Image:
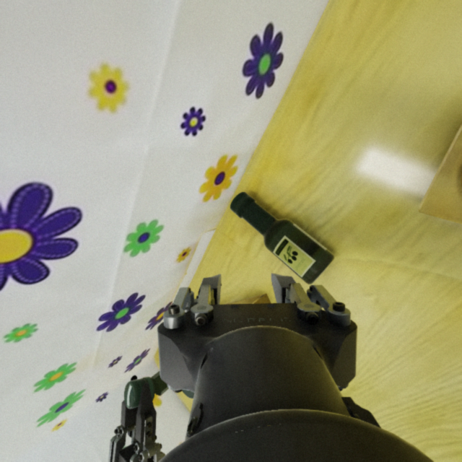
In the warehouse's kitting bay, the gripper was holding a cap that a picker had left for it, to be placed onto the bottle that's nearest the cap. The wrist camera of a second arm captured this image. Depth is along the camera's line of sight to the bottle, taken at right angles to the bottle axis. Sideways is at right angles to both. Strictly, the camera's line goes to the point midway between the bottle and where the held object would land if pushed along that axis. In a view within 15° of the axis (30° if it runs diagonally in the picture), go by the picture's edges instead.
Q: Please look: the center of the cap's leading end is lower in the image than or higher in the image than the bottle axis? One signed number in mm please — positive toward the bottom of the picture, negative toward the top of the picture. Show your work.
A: Leading end at (149, 389), bottle at (155, 386)
Gap along the axis ≈ 6.6 mm
Pushed straight on, it lands at (153, 386)
Its miss has a component of 1.4 px toward the top of the picture
Scale that way ≈ 0.77 px/mm
Offset = 1.4 / 0.77 = 1.8 mm
Answer: -1.8
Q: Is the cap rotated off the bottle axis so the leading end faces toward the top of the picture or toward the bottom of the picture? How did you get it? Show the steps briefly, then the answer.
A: Leading end at (149, 389)
20 mm back along its center line: (135, 393)
If it were straight, that would be at (136, 400)
The difference has a component of 6.2 px toward the top of the picture
At about 0.82 px/mm, that's 6.2 / 0.82 = 7.6 mm
Its tail end leans asin(7.6 / 20) = 22° that way, so its leading end points toward the bottom of the picture
Answer: Down
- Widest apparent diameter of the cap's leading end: 27 px
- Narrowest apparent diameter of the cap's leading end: 12 px
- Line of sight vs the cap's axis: 60°
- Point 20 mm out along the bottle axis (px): (142, 397)
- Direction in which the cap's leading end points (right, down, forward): [0.68, 0.21, 0.70]
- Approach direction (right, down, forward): [0.61, -0.21, 0.77]
